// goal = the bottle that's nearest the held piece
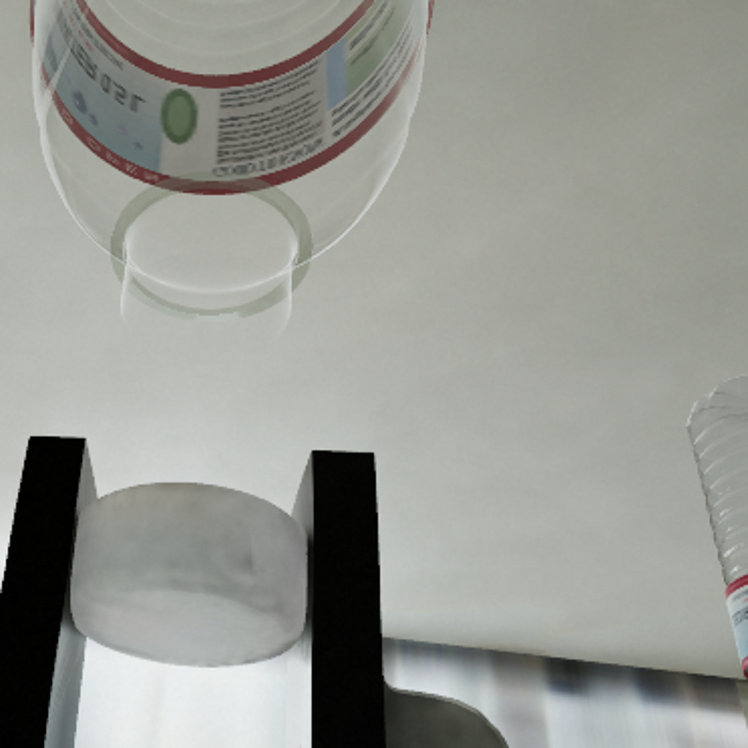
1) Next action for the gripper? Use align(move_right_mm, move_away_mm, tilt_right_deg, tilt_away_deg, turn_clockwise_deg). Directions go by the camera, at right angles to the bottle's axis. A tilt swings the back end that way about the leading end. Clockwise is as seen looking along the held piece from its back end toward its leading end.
align(-0.6, -5.7, -1, 3, 0)
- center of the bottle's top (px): (203, 313)
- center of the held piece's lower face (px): (188, 541)
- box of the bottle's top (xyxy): [121, 251, 291, 364]
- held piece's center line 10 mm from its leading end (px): (182, 617)
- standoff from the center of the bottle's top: 31.0 mm
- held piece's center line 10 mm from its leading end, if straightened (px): (181, 619)
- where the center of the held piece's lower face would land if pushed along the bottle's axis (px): (205, 340)
